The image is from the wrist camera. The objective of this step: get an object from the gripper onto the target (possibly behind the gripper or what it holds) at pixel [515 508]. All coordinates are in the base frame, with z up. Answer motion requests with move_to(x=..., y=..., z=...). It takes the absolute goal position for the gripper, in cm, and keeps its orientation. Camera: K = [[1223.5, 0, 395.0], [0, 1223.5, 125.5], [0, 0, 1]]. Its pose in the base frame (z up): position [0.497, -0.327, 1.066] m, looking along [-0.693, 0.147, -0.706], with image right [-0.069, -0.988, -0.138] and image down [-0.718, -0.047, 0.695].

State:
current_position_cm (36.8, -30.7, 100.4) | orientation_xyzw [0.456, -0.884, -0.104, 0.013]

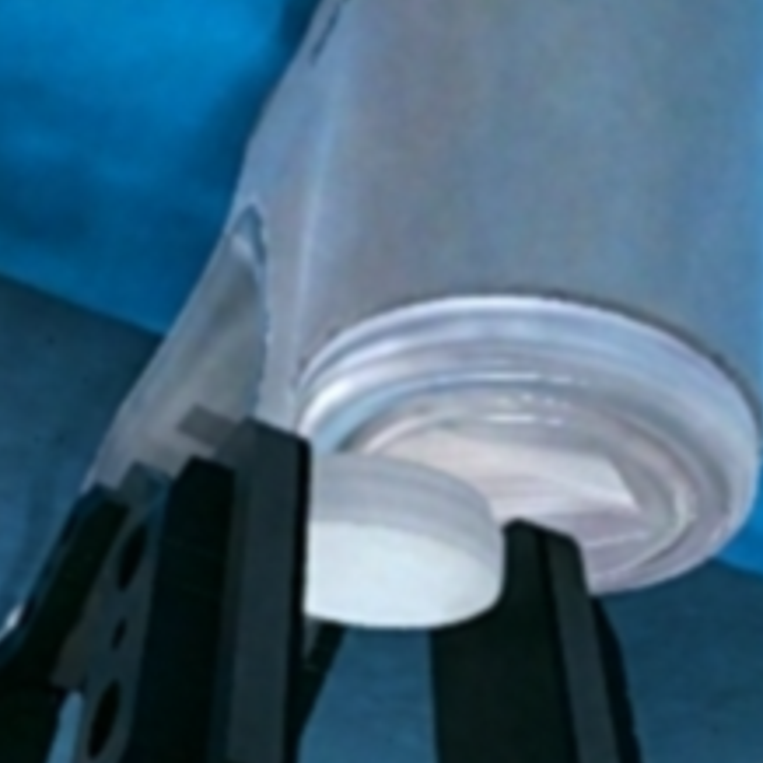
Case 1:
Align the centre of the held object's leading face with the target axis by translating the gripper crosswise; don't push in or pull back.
move_to(x=36.4, y=-32.3, z=100.4)
